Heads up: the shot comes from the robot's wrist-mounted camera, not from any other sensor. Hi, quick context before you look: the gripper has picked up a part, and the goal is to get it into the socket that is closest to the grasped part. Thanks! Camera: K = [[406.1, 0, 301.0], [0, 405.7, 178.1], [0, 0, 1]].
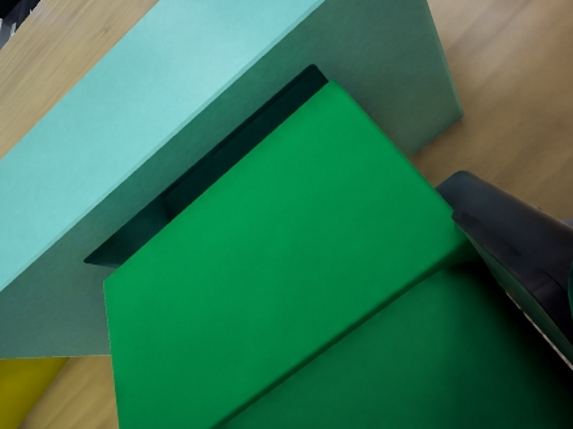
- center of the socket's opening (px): [237, 194]
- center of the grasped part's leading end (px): [257, 214]
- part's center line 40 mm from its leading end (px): [340, 392]
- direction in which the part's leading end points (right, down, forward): [-0.40, -0.66, 0.64]
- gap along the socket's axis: 7.6 mm
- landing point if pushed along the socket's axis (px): [245, 189]
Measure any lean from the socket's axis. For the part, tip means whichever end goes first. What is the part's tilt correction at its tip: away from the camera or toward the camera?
The tip needs 7.0° toward the camera.
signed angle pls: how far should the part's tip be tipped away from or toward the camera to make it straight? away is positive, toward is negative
-7.0°
